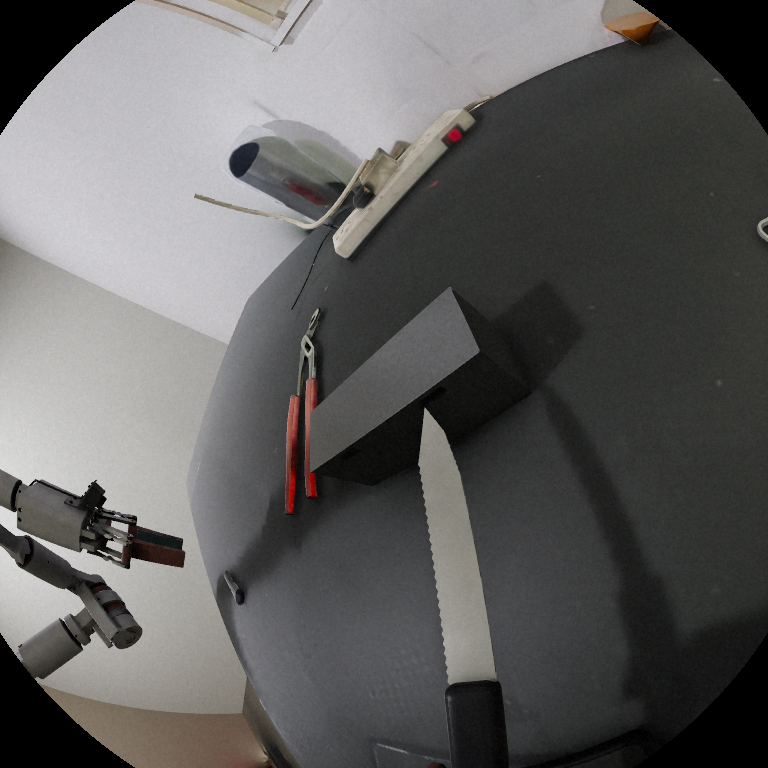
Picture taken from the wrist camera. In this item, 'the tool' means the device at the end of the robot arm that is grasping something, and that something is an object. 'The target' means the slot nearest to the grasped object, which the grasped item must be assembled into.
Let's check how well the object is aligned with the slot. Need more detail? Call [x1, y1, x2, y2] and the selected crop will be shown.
[360, 340, 510, 490]
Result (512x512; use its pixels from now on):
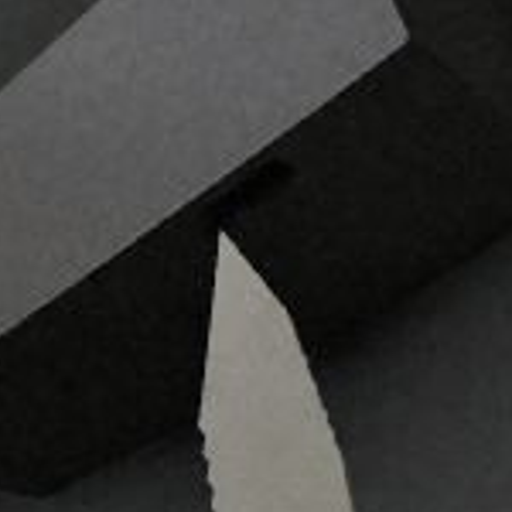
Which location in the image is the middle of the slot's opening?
(240, 202)
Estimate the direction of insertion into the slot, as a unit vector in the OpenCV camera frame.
[-0.12, -0.77, 0.63]
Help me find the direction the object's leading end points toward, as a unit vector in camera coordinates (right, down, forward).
[-0.08, -0.74, 0.67]
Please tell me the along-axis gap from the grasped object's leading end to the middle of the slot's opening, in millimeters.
6.2
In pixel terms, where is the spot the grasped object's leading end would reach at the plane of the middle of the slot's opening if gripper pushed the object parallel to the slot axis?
(213, 192)
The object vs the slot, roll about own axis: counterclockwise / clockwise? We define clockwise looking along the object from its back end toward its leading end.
Clockwise
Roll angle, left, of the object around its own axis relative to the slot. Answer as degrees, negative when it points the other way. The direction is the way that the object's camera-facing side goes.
-15
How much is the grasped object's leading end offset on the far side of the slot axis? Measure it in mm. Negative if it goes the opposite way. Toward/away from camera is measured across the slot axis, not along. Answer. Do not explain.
-3.7
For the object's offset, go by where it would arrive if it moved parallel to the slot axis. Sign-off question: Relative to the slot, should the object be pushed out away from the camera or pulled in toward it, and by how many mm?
Out away from the camera, 3.7 mm
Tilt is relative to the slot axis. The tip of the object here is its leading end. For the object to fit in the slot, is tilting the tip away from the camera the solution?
No
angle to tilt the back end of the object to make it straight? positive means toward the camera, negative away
-4°
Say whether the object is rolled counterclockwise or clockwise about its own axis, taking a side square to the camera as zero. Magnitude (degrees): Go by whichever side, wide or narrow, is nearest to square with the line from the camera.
22° counterclockwise
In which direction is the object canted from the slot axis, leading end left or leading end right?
Right
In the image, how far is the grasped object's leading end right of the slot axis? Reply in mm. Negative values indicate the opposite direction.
-3.0
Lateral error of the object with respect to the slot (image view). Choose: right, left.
Left
